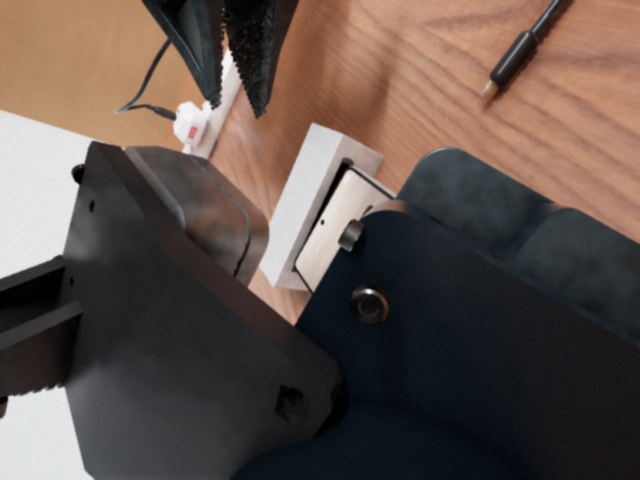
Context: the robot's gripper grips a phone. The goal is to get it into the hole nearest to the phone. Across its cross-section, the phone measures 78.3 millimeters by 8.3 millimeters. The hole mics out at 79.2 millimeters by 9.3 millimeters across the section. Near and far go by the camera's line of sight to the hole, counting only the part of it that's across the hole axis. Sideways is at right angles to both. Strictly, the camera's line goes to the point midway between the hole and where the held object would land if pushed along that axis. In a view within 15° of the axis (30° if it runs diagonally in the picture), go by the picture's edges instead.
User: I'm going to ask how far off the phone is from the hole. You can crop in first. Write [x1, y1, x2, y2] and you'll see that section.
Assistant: [200, 80, 440, 320]
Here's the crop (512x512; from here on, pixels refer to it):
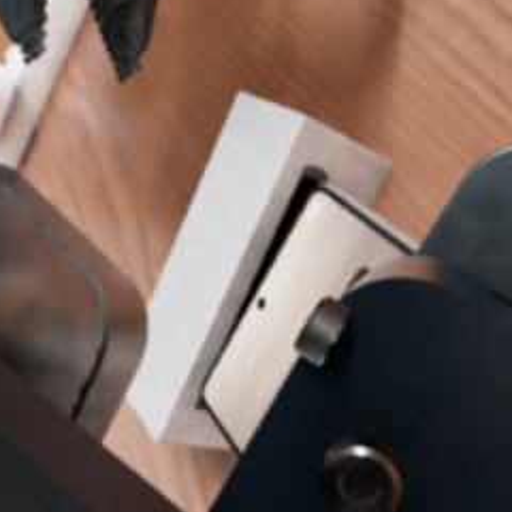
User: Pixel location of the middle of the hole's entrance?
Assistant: x=259, y=295
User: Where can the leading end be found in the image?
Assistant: x=261, y=294
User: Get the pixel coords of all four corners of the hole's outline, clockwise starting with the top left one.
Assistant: x=302, y=174, x=324, y=184, x=220, y=404, x=198, y=400
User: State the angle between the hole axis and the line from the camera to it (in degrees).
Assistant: 39°
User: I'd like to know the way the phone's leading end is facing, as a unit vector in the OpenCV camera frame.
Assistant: [-0.47, -0.56, 0.69]
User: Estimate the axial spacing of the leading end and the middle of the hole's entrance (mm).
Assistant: 7 mm
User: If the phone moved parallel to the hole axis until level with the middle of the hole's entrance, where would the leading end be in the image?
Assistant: x=250, y=286
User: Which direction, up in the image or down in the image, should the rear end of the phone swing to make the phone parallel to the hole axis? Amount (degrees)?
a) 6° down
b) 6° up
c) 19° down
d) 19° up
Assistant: b
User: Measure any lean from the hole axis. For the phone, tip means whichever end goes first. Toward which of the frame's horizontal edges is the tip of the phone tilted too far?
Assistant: Toward the top edge
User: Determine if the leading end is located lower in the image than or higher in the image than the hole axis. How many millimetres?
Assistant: higher, 1 mm
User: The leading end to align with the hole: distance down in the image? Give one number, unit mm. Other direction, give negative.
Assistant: 1
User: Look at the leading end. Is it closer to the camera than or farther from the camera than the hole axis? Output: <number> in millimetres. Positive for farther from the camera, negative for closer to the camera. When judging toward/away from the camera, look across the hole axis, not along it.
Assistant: -5
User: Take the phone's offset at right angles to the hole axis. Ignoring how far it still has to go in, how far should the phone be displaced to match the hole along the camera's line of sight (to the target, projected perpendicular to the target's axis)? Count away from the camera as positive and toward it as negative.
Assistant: +5 mm
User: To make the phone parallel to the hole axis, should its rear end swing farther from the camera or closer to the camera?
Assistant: closer
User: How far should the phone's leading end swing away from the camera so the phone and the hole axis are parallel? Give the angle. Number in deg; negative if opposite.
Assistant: 4
